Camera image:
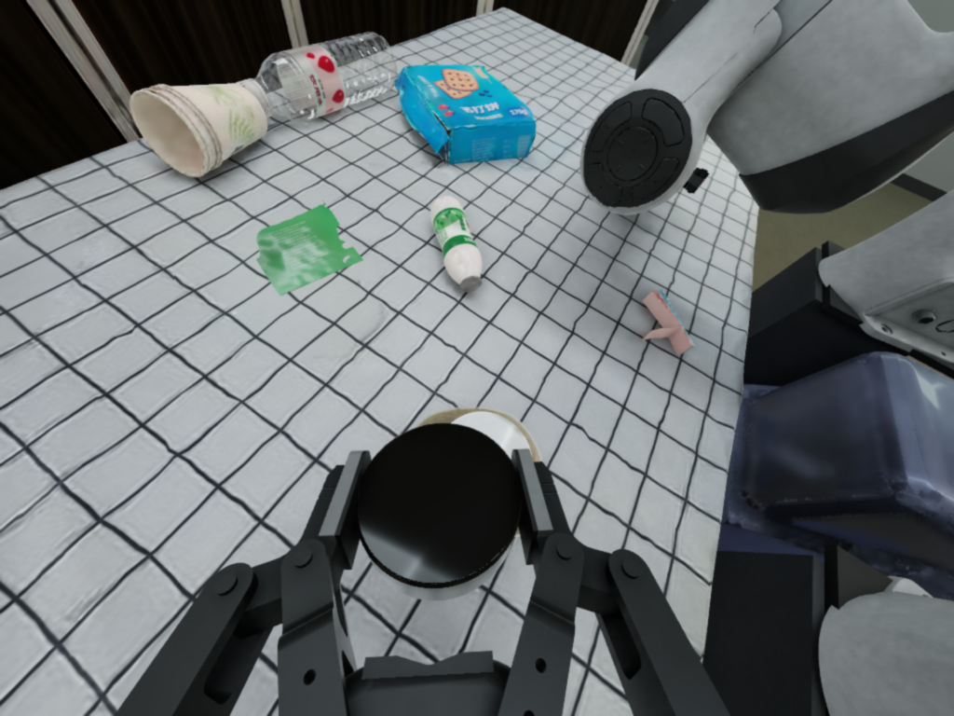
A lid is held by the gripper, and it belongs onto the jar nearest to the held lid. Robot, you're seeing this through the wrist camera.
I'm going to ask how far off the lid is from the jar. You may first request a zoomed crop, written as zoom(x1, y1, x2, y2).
zoom(170, 236, 650, 716)
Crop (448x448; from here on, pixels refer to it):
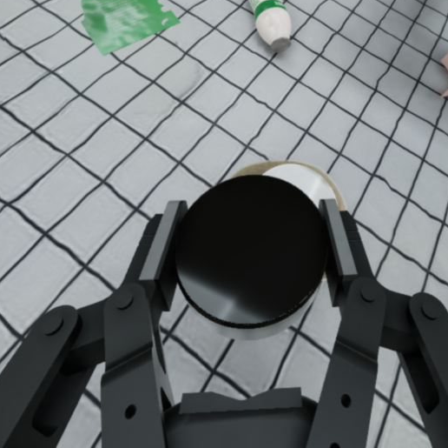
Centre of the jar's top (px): (293, 208)
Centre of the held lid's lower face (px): (253, 254)
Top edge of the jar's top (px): (293, 163)
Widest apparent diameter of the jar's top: 97 px
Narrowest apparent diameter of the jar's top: 90 px
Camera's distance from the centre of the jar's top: 17.5 cm
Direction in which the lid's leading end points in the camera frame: [-0.05, 0.74, 0.67]
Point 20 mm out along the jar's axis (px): (301, 200)
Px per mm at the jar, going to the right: 1.7
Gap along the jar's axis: 19.7 mm
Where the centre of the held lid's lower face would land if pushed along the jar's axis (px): (250, 257)
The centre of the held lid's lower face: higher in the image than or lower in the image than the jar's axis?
Lower
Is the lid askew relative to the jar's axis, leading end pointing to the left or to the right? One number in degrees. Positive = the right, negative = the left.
6.4
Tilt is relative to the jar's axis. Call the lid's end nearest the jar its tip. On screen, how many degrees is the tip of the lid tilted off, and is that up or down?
19.0°, down
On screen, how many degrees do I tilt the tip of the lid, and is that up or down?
19.0°, up
